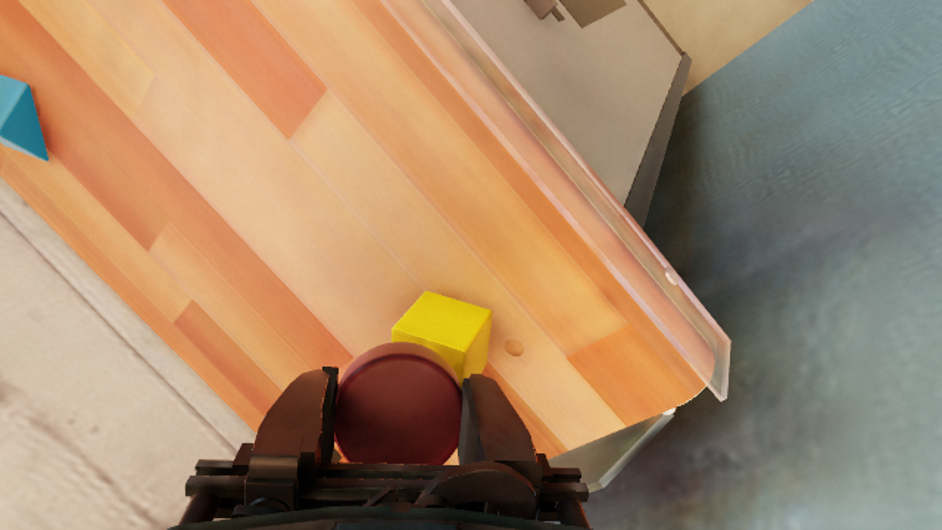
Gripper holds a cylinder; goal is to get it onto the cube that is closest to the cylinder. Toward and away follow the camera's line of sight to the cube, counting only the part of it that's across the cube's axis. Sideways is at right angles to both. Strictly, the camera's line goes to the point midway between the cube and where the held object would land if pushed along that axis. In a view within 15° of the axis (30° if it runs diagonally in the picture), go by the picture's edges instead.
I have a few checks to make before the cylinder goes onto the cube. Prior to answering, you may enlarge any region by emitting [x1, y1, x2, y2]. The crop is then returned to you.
[280, 260, 520, 500]
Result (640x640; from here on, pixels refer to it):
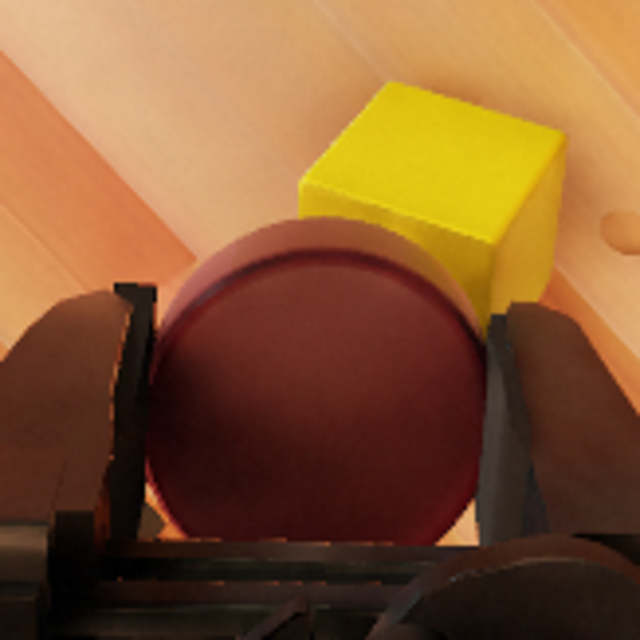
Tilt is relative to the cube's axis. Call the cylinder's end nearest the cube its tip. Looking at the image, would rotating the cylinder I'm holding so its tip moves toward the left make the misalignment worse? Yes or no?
Yes
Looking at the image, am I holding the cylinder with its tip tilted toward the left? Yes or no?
Yes
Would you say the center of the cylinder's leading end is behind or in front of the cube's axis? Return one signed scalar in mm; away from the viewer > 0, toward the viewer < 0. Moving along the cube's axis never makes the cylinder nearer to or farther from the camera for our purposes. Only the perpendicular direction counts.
-2
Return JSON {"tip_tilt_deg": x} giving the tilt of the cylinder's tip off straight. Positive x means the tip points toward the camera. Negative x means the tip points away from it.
{"tip_tilt_deg": -33}
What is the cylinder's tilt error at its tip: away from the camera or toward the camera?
The tip is off by 33° away from the camera.
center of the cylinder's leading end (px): [320, 373]
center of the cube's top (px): [389, 294]
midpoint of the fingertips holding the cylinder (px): [321, 378]
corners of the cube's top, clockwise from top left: [296, 180], [495, 246], [478, 404], [293, 337]
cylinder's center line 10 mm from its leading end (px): [320, 404]
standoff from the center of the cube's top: 20 mm
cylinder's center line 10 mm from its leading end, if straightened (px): [281, 426]
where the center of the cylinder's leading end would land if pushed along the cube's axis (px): [389, 279]
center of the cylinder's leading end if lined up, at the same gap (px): [321, 388]
